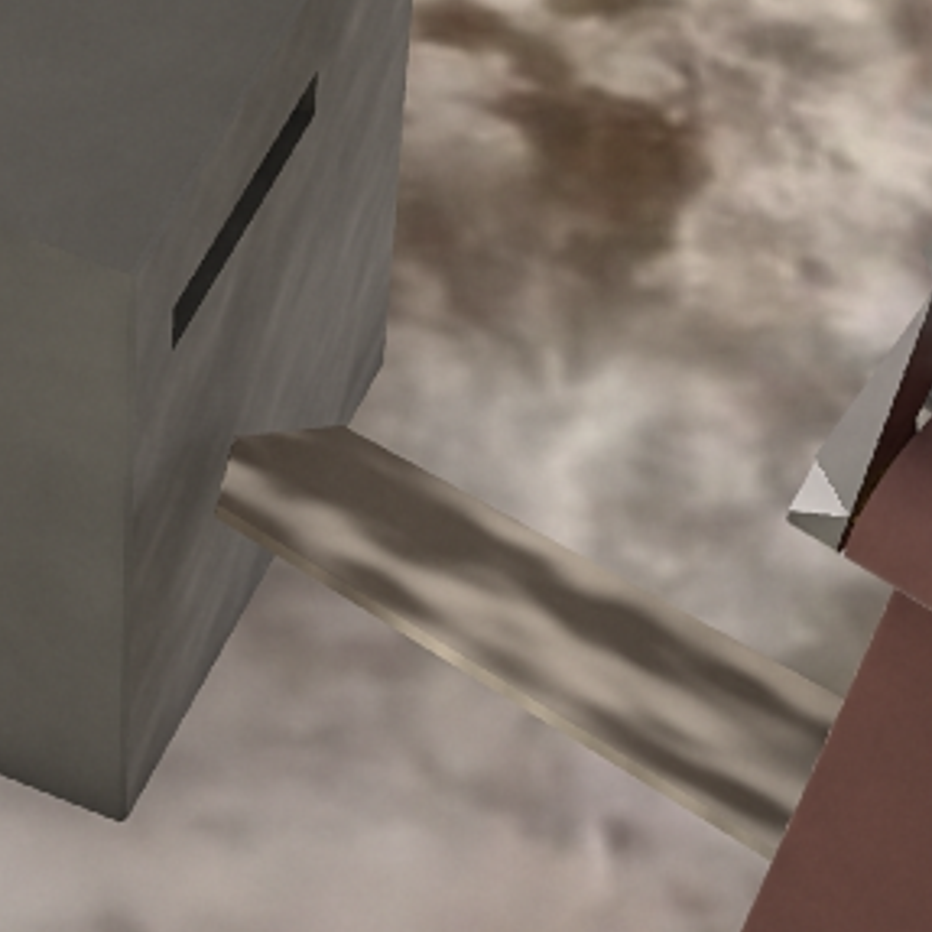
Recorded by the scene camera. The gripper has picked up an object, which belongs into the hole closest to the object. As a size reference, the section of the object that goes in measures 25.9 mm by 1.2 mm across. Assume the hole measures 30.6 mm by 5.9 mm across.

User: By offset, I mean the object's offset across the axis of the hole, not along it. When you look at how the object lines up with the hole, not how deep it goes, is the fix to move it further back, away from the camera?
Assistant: No

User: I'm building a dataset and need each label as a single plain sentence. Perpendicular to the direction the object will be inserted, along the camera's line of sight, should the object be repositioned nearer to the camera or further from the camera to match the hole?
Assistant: It should be repositioned nearer to the camera.

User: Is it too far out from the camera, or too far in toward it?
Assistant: Too far out from the camera, 7.1 mm.

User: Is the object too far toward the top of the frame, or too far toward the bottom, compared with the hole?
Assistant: Too far toward the bottom

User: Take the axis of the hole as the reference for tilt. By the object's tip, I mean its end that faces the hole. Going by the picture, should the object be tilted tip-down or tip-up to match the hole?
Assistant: tip-down

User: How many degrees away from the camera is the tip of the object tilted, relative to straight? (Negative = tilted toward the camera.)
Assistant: 4°
